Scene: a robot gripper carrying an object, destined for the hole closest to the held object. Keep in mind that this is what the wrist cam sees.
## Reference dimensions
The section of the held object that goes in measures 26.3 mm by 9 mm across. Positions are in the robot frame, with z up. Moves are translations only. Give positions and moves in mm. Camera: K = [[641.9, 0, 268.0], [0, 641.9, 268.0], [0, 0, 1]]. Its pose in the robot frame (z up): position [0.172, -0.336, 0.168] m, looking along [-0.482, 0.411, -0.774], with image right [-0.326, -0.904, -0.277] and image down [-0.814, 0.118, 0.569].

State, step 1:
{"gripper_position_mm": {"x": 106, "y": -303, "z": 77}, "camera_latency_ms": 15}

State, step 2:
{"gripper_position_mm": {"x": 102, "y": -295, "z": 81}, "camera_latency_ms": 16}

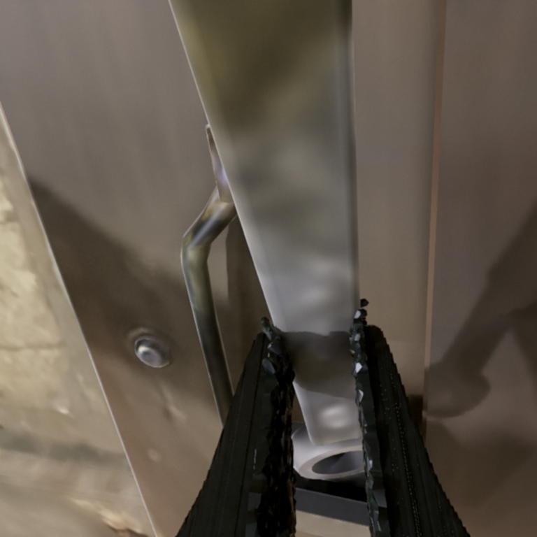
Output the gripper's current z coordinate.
81
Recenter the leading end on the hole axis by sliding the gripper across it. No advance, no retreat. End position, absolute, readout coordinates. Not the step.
{"x": 103, "y": -290, "z": 82}
